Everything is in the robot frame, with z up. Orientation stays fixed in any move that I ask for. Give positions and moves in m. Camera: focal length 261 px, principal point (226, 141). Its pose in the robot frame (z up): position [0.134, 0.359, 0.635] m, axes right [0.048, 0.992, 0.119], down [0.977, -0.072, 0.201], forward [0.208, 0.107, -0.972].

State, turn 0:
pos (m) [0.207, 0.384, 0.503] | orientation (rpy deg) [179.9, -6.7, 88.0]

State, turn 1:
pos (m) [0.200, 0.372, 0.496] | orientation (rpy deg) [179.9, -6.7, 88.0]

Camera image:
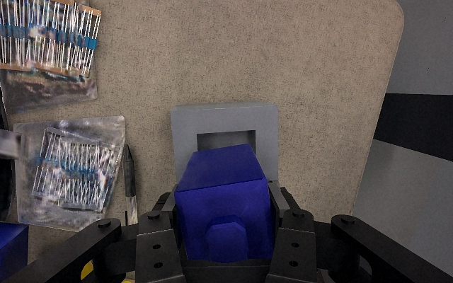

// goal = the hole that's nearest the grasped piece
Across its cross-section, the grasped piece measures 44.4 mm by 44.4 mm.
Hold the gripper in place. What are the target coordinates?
[0.200, 0.372, 0.496]

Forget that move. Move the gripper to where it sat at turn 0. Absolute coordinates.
[0.207, 0.384, 0.503]

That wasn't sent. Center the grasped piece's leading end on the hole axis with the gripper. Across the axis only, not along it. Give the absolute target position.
[0.195, 0.376, 0.496]
